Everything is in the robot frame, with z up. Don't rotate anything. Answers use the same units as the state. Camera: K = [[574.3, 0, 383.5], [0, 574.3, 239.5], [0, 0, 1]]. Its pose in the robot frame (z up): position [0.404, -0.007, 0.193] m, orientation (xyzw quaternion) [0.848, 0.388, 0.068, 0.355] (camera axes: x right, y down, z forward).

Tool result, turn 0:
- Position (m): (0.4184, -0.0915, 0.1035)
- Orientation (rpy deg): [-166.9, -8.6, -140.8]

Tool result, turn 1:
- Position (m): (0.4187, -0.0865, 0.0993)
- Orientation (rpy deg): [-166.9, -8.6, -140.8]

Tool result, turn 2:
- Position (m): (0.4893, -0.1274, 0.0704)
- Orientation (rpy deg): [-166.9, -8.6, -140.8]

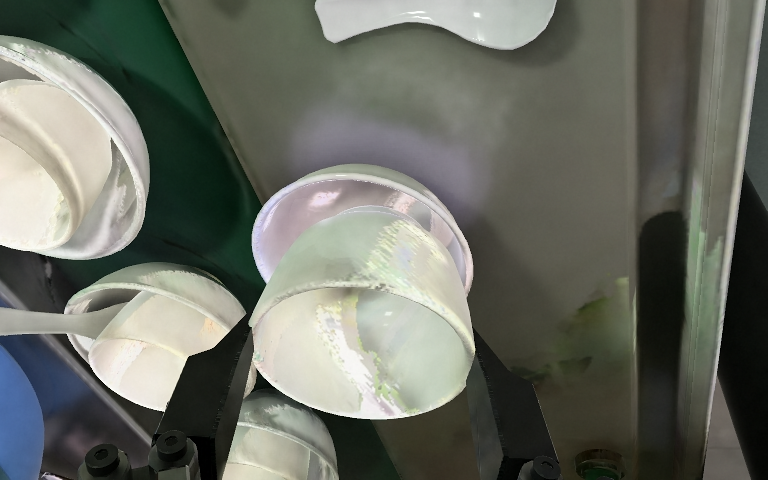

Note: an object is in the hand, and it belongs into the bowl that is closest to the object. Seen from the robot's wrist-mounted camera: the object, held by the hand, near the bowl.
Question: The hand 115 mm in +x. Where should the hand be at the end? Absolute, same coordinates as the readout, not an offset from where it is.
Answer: (0.6043, -0.1274, 0.0704)
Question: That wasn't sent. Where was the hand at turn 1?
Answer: (0.4187, -0.0865, 0.0993)
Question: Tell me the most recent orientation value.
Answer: [-166.9, -8.6, -140.8]
